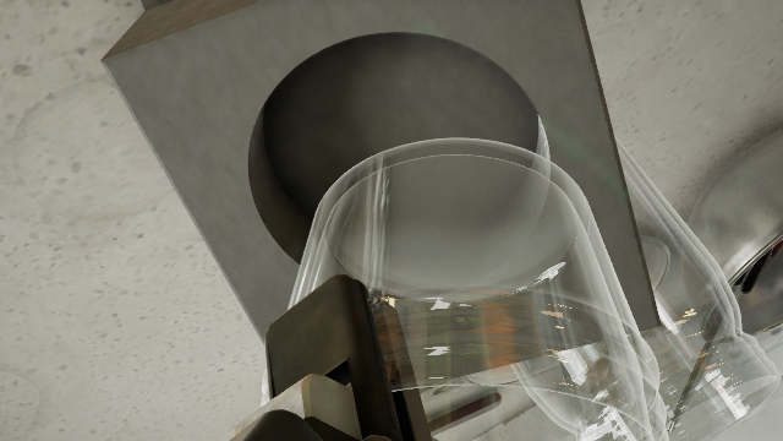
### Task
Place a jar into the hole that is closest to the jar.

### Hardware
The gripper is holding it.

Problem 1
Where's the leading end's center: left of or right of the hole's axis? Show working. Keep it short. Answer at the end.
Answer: Leading end at (449,224), hole at (398,178)
Gap along the axis ≈ 14.7 mm
Pushed straight in, it lands at (448,194)
Its miss has a component of 49.3 px right
Scale that way ≈ 3.78 px/mm
Offset = 49.3 / 3.78 = 13.0 mm
Answer: right

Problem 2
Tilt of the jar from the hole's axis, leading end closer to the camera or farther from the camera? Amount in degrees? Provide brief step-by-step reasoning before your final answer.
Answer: If it were straight, the jar would be seen about 32° from end-on
It's seen about 53° from end-on
Its back end leans 53 - 32 = 21° farther from the camera, so its leading end points closer to the camera
Answer: closer, 21 deg

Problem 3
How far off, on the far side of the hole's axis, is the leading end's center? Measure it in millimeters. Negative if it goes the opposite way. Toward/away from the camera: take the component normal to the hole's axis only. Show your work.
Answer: Leading end at (449,224), hole at (398,178)
Gap along the axis ≈ 14.7 mm
Pushed straight in, it lands at (448,194)
Its miss has a component of 17.2 px farther from the camera
Scale that way ≈ 3.3 px/mm
Offset = 17.2 / 3.3 = 5.2 mm
Answer: +5.2

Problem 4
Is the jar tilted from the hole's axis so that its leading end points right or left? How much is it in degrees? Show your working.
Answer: Leading end at (449,224)
50 mm back along its center line: (458,410)
If it were straight, that would be at (457,357)
The difference has a component of 2.8 px right
At about 4.86 px/mm, that's 2.8 / 4.86 = 0.6 mm
Its back end leans asin(0.6 / 50) = 1° that way, so its leading end points left
Answer: left, 1 deg
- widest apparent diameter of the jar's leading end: 265 px
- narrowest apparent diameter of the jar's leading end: 162 px
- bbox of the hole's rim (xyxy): [247, 33, 550, 298]
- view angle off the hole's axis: 29 deg
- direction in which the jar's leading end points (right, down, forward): [0.00, -0.79, 0.61]
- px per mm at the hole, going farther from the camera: 3.3
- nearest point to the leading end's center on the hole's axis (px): (397,207)
